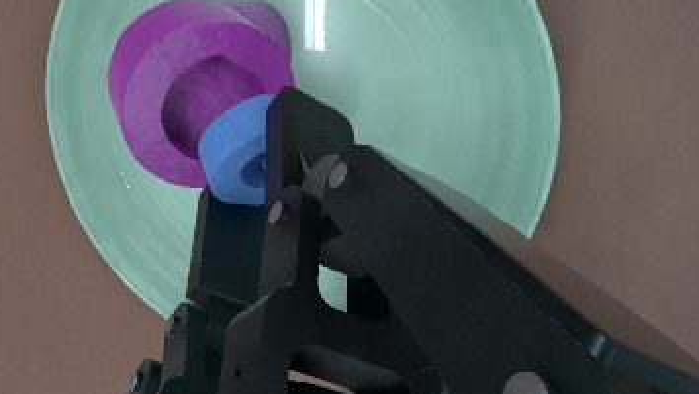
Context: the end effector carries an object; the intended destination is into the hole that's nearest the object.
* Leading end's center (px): (252, 136)
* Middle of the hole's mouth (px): (213, 110)
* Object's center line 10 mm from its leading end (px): (264, 164)
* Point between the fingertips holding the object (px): (271, 156)
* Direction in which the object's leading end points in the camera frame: [-0.32, -0.78, 0.54]
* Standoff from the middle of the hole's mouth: 19.5 mm
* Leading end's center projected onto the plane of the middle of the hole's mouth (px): (230, 108)
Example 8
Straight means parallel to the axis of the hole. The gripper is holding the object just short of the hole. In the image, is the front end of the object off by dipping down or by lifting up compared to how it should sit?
up
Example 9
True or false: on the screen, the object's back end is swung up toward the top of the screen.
False
